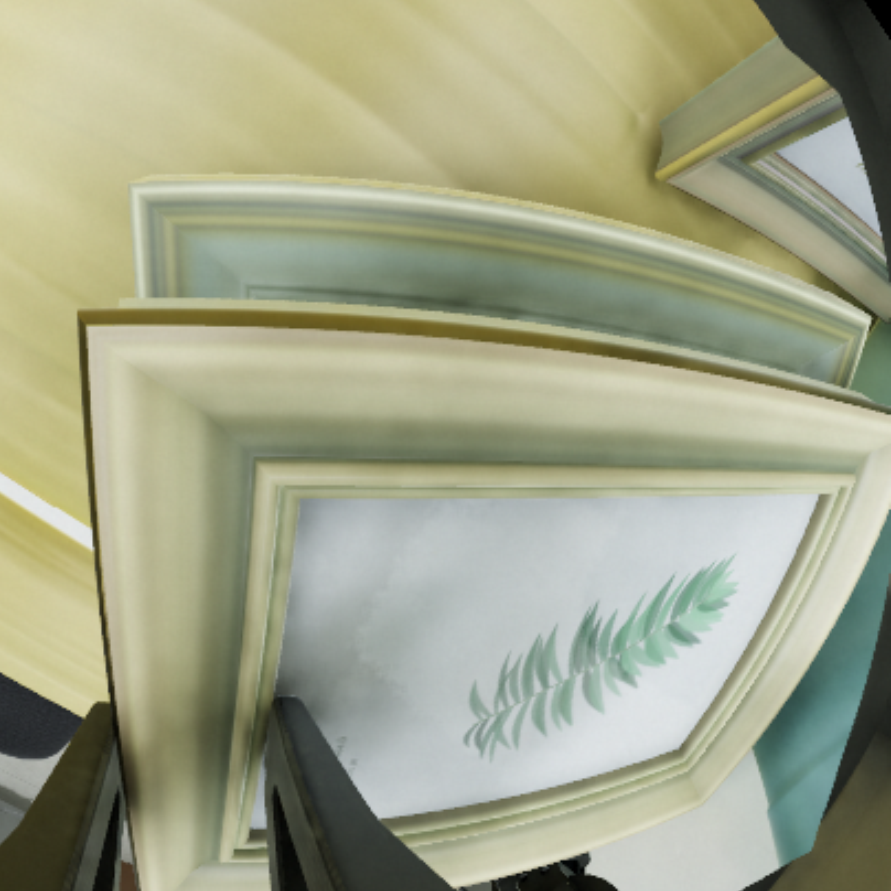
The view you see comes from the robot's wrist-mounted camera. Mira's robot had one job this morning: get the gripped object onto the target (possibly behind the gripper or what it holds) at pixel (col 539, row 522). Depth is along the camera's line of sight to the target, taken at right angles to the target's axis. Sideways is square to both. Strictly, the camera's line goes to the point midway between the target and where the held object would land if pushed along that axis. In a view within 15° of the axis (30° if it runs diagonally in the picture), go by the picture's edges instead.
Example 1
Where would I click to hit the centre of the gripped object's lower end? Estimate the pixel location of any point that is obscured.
(564, 654)

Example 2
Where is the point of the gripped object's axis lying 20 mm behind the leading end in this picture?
(605, 718)

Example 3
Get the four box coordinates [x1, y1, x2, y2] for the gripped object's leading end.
[120, 298, 859, 843]

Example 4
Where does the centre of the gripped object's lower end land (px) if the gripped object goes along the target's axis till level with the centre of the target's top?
(533, 566)

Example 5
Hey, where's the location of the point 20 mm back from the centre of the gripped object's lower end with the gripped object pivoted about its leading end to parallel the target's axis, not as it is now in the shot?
(586, 728)

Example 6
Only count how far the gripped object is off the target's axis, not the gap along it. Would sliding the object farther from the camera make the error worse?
Yes

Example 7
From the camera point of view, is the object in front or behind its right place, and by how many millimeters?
Behind, 13 mm

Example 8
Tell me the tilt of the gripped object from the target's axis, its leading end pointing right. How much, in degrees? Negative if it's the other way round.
-13

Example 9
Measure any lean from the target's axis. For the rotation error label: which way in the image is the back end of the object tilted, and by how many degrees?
Right, 13°

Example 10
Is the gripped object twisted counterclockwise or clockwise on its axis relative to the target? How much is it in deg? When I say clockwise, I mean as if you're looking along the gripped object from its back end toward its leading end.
Clockwise, 2°

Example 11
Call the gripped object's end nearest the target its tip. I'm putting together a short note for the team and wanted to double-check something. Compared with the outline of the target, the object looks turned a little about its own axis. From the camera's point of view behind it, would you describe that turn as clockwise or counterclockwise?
Clockwise

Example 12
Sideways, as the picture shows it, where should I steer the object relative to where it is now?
Further right

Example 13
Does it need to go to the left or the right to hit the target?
right
